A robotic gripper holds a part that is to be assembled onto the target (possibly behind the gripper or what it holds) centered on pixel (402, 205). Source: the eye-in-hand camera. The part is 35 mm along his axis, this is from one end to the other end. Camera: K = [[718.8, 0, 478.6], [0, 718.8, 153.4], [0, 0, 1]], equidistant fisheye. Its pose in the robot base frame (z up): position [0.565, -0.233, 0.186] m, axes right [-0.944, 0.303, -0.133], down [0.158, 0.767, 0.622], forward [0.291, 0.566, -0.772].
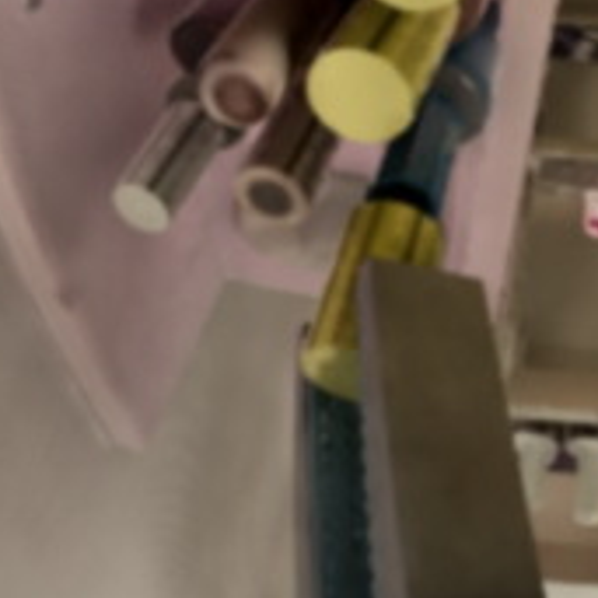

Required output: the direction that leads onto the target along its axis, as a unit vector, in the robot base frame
[0.00, 0.00, -1.00]

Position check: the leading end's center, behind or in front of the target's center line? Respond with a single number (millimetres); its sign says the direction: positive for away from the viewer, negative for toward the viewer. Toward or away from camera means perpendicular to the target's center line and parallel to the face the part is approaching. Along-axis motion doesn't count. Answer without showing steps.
5.3

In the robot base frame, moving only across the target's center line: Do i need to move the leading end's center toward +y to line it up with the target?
No

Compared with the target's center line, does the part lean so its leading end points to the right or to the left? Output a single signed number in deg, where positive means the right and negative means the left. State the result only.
-0.9

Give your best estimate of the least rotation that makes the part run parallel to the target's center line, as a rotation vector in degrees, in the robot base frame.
[3, -1, 0]

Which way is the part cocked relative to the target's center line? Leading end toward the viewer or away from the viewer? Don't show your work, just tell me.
Toward

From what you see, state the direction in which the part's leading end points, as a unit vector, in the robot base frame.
[-0.02, -0.05, -1.00]

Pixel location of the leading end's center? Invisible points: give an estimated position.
(394, 234)

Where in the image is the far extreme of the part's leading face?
(385, 263)

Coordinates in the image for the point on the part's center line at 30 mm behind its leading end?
(360, 354)

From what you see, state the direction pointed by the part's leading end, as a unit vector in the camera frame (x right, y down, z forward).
[0.13, -0.66, 0.73]

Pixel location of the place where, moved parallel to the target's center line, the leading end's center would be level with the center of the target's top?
(398, 222)

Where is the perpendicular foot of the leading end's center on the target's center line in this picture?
(398, 217)
